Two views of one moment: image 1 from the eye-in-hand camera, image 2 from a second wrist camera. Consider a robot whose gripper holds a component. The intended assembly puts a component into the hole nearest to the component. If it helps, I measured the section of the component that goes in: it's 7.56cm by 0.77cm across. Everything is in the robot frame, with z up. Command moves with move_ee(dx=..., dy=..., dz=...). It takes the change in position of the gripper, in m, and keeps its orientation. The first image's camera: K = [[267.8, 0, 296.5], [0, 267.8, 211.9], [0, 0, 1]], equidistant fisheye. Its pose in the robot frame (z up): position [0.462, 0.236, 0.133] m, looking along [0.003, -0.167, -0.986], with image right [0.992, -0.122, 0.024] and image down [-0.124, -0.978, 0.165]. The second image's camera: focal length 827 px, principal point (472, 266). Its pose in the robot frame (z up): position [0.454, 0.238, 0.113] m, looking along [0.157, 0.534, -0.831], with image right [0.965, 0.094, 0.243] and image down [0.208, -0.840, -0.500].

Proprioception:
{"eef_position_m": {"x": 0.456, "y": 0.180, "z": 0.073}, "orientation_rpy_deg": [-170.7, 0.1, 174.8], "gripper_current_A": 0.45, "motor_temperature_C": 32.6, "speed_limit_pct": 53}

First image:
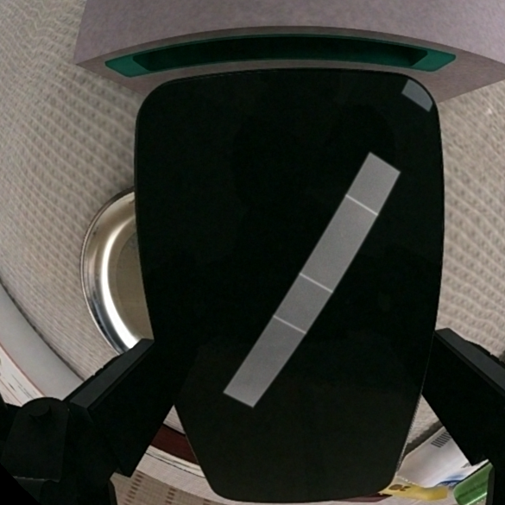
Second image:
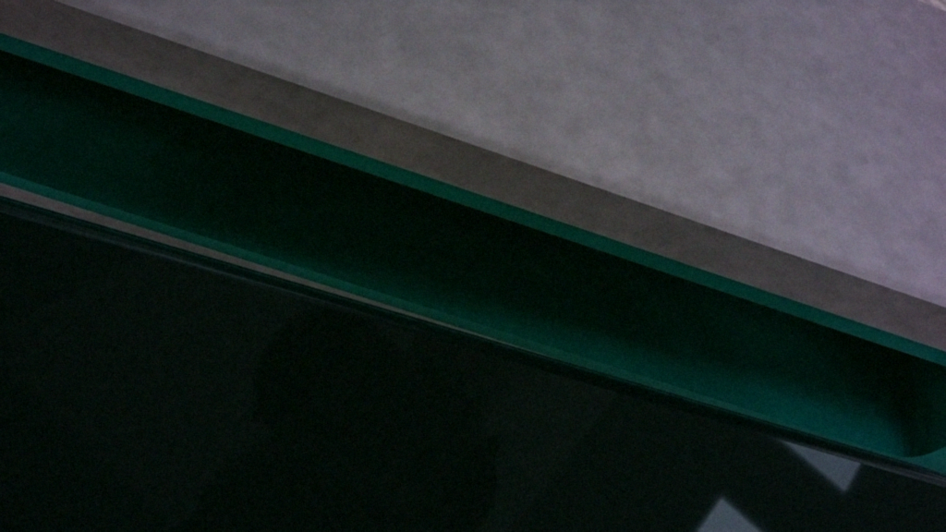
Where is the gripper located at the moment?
{"x": 0.456, "y": 0.180, "z": 0.073}
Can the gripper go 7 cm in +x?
move_ee(dx=0.070, dy=0.000, dz=0.000)
